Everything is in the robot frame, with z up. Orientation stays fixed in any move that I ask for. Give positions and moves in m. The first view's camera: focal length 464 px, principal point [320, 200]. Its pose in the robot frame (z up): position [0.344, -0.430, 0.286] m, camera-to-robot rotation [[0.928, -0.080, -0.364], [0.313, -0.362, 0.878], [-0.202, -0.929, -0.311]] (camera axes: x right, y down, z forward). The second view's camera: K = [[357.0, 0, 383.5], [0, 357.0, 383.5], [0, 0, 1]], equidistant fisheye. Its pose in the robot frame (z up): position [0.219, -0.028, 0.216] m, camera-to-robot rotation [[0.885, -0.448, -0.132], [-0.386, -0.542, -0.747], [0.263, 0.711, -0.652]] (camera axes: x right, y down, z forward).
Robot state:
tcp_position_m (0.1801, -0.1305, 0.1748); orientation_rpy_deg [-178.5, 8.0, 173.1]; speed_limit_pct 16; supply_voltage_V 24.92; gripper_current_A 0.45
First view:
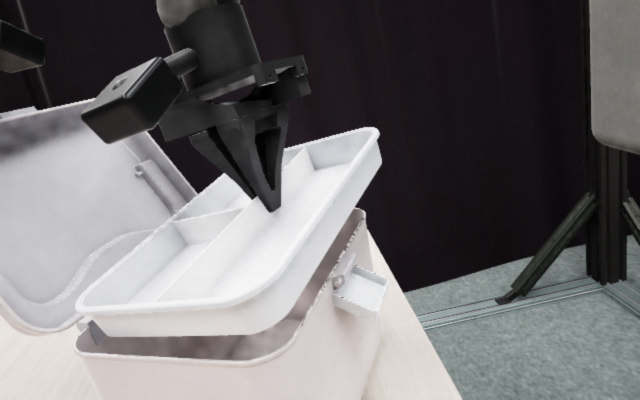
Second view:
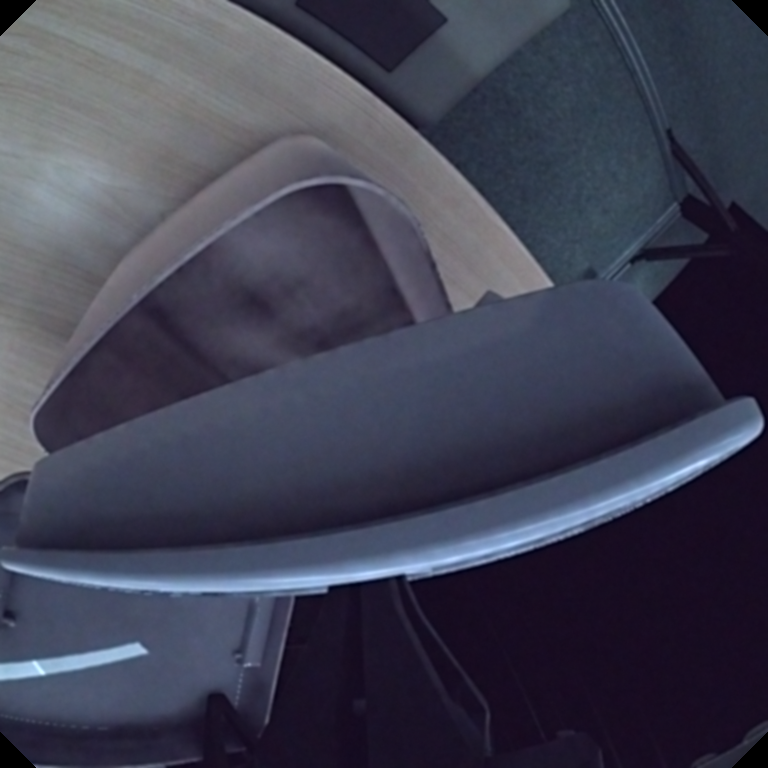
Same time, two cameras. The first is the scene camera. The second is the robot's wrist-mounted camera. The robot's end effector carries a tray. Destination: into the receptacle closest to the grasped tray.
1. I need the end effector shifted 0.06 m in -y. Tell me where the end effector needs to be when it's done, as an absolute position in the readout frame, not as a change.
(0.1801, -0.1905, 0.1748)
